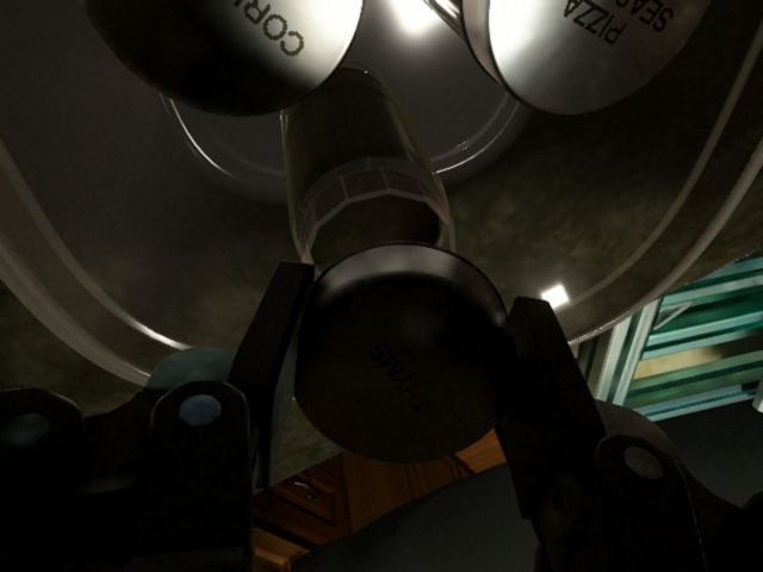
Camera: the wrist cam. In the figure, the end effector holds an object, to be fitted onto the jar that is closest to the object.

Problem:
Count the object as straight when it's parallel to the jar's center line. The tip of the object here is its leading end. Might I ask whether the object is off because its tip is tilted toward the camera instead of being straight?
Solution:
No
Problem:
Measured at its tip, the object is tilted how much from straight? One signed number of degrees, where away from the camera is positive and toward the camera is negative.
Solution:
+19°
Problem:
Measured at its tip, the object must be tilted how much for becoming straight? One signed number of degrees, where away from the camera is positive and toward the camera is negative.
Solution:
-19°
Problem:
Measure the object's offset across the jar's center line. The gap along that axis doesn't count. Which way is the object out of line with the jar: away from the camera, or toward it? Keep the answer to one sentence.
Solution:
It is out of line away from the camera.
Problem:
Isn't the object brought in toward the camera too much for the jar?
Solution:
No
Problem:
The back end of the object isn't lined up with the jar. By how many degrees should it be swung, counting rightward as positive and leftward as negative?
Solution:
+9°
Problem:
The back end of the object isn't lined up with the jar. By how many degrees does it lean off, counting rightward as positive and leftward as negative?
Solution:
-9°
